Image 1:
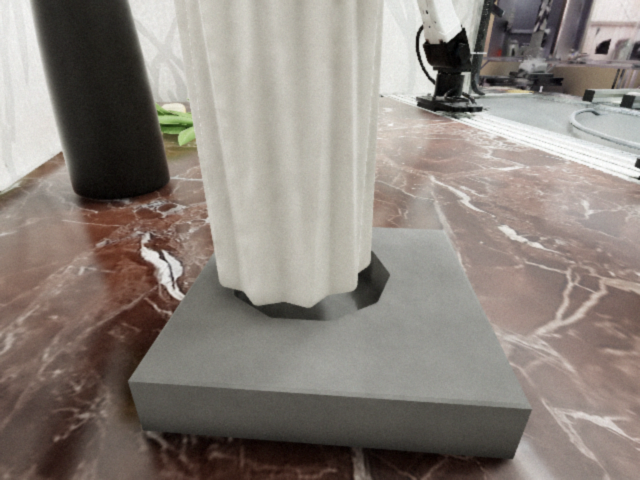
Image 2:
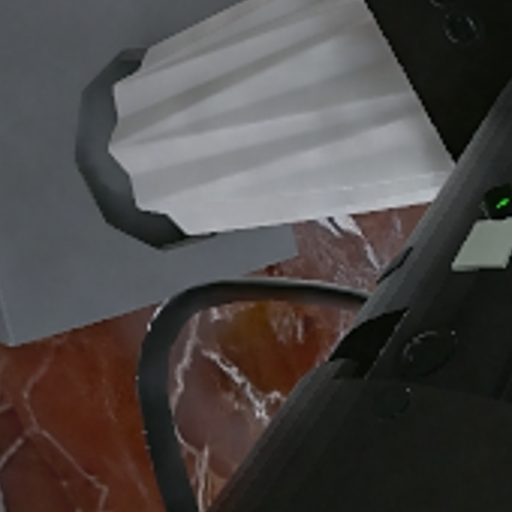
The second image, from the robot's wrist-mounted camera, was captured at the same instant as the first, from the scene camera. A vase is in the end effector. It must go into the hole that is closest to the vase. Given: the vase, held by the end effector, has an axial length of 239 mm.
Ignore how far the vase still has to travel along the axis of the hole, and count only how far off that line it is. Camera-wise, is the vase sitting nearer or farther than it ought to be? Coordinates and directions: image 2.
farther

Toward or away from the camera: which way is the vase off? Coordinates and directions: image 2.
Away from the camera

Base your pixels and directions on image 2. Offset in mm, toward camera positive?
-8.6 mm
